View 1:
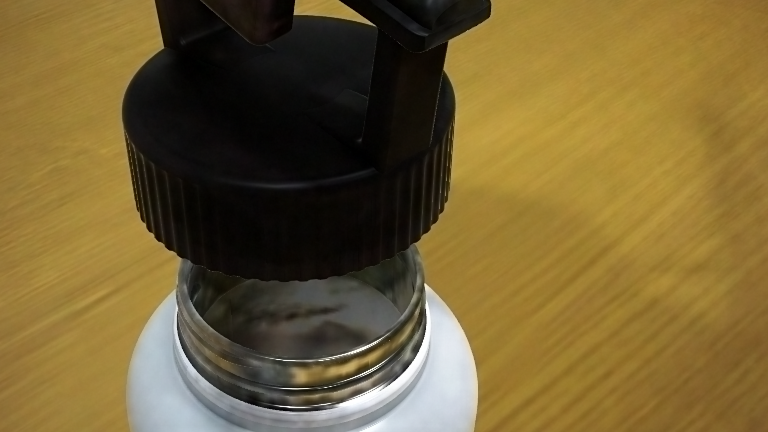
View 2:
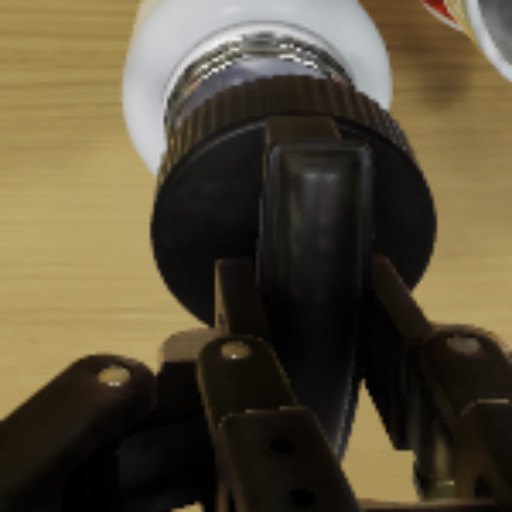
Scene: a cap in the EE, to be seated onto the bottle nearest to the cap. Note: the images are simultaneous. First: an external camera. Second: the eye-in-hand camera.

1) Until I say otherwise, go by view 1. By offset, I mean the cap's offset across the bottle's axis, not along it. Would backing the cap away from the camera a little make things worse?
No

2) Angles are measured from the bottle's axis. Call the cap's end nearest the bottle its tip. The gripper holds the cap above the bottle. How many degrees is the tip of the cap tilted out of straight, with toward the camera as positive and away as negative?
+3°

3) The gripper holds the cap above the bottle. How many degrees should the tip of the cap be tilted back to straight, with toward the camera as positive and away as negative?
-3°

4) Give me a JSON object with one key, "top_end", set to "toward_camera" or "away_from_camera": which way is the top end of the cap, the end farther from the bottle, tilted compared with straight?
{"top_end": "away_from_camera"}

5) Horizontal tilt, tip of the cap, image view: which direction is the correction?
Left

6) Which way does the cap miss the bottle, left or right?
left
